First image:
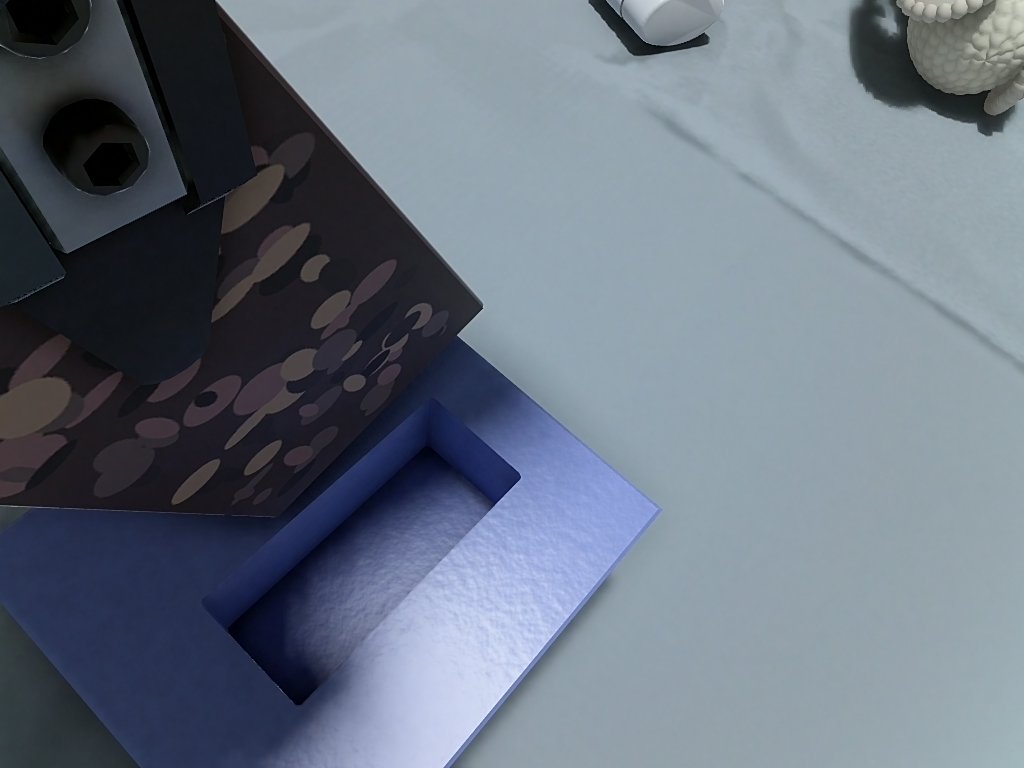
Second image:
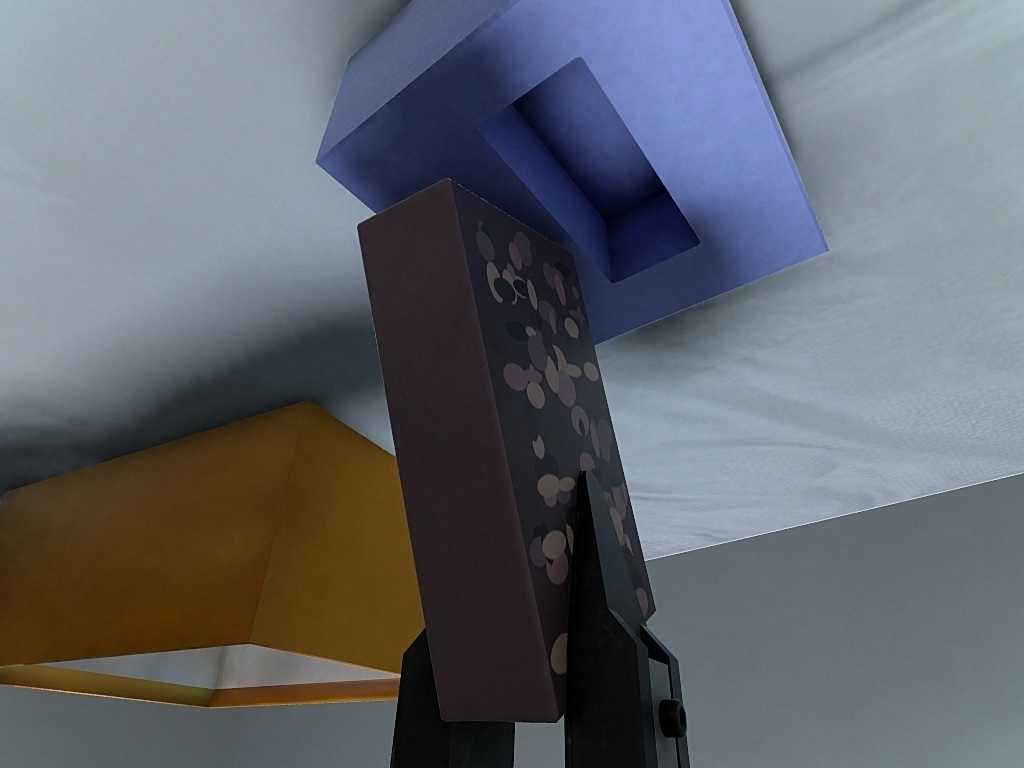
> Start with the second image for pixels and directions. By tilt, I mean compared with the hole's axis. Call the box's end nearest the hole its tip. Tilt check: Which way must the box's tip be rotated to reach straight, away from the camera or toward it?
The tip must be rotated 24.6° away from the camera.
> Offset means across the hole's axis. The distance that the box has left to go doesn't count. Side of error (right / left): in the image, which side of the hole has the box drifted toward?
Left
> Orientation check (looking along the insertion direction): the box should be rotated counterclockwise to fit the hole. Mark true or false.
True
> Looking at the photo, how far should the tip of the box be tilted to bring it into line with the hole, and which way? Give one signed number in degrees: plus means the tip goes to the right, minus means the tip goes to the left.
11.7°
